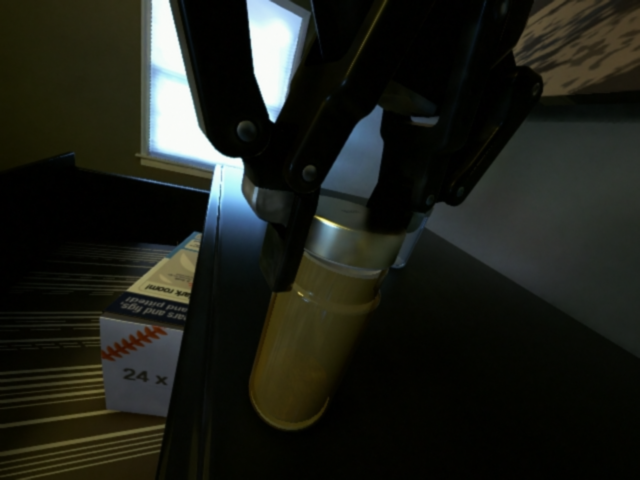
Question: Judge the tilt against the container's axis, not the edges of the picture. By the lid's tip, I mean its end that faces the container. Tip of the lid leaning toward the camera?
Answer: Yes

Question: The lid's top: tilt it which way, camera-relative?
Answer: Toward the camera.

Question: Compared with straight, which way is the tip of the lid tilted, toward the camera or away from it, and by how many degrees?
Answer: Toward the camera, 2°

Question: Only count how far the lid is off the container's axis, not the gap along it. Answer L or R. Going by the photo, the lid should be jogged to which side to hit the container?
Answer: R

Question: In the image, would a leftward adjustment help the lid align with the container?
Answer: No

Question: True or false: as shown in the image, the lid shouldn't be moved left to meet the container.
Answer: True

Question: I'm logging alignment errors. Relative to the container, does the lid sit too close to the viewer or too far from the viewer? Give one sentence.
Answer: It sits too far from the viewer.

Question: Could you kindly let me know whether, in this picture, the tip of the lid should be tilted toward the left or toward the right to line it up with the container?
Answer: The tip should be tilted toward the left.

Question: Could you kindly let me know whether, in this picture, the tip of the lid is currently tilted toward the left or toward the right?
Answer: The tip is tilted toward the right.
